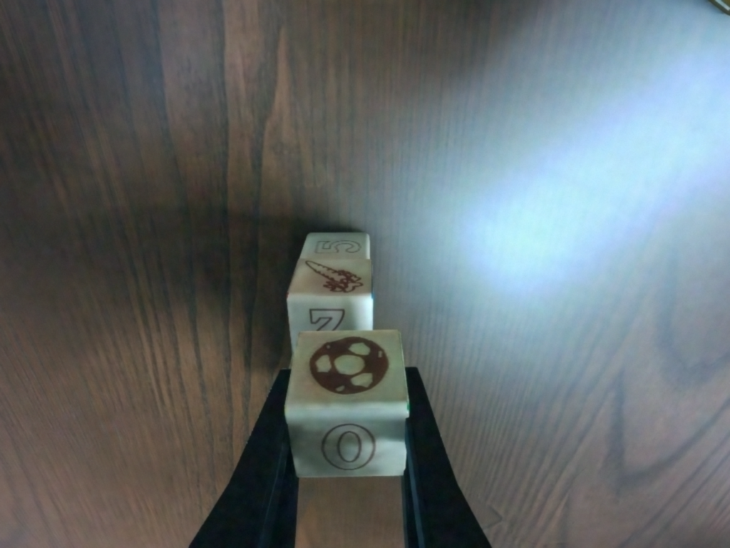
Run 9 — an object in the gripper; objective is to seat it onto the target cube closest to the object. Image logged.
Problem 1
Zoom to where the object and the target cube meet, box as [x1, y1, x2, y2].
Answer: [200, 230, 470, 500]
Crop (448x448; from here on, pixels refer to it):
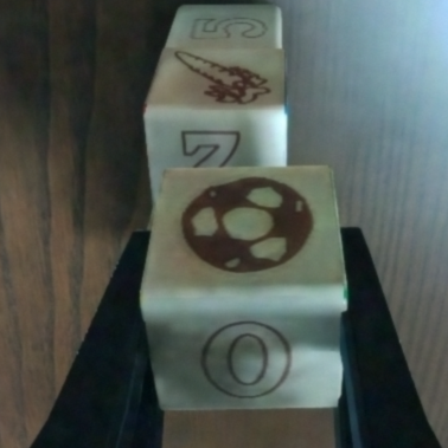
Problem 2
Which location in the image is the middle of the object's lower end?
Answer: (250, 220)
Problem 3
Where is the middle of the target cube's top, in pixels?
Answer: (217, 167)
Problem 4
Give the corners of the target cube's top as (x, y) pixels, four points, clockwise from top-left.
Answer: (141, 109), (288, 111), (286, 220), (152, 218)
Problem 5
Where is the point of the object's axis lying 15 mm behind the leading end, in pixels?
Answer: (248, 283)
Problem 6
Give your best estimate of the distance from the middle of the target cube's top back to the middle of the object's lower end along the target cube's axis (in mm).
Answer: 17.1
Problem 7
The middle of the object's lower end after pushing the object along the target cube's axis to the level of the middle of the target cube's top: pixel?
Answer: (253, 167)
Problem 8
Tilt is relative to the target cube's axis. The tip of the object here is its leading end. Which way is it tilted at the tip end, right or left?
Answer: left
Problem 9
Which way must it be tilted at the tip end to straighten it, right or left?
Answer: right
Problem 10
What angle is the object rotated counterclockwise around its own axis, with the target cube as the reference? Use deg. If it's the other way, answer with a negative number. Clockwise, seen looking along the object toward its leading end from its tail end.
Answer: 1.3
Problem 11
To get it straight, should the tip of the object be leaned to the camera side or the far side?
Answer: Lean it 4.6° to the far side.
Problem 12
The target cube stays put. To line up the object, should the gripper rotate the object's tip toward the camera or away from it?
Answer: Rotate the tip 4.6° away from the camera.
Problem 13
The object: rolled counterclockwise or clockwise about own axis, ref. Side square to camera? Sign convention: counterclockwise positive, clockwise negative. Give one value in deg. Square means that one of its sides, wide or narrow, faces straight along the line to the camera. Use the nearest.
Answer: 2.8
